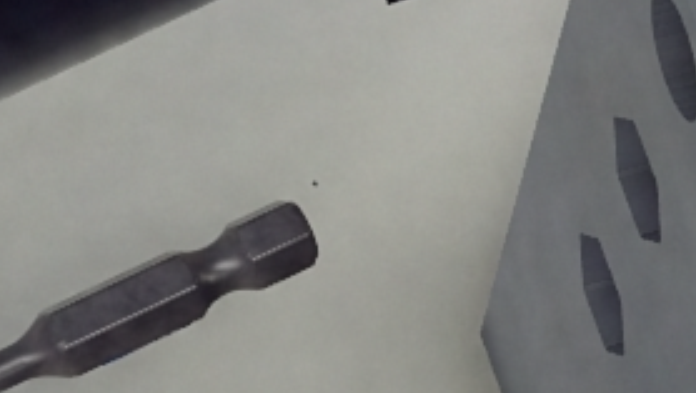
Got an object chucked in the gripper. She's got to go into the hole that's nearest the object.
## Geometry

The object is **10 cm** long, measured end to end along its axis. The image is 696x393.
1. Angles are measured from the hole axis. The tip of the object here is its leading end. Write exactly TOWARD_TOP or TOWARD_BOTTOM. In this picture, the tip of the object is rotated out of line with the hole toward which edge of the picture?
TOWARD_TOP
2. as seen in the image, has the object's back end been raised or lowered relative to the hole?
it's been lowered.
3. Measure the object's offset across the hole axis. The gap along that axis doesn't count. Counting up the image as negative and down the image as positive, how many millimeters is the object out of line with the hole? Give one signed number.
-3.5 mm
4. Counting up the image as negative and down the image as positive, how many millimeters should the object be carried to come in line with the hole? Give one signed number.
+3.5 mm
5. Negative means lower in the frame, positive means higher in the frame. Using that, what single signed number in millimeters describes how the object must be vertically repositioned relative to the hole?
-3.5 mm
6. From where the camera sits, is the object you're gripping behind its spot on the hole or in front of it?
Behind
